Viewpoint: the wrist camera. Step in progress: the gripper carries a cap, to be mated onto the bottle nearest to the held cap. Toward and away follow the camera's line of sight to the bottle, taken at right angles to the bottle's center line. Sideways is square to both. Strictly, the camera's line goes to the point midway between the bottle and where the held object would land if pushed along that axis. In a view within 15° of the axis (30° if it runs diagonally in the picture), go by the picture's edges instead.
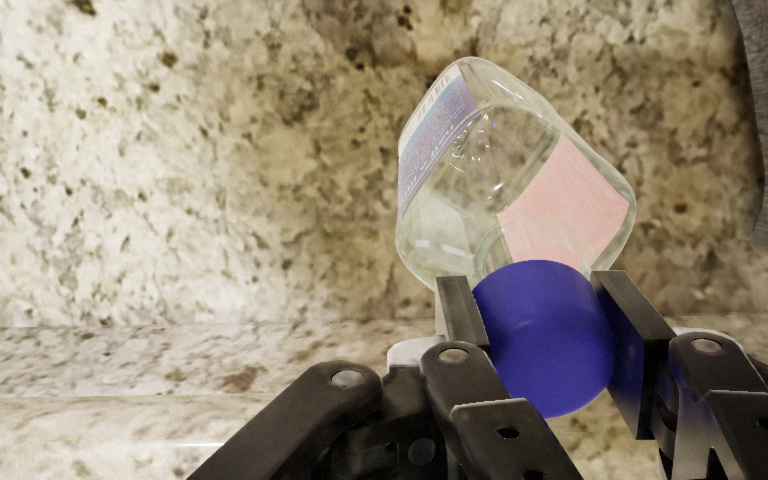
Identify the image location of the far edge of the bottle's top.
(559, 338)

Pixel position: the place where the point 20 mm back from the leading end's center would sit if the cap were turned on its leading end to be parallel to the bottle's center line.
(545, 360)

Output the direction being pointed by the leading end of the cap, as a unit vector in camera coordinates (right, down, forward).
[-0.02, -0.52, 0.85]

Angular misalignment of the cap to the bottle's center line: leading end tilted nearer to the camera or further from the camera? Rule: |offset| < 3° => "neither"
nearer

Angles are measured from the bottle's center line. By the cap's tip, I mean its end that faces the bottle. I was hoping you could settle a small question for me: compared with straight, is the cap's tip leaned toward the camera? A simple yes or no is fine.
Yes

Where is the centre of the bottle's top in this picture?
(542, 294)

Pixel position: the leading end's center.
(529, 315)

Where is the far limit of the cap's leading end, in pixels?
(548, 363)

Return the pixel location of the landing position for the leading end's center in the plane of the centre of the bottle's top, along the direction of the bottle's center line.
(523, 299)

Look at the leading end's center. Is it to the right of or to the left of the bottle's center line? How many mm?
left, 4.6 mm

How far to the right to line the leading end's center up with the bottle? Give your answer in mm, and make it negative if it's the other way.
4.6
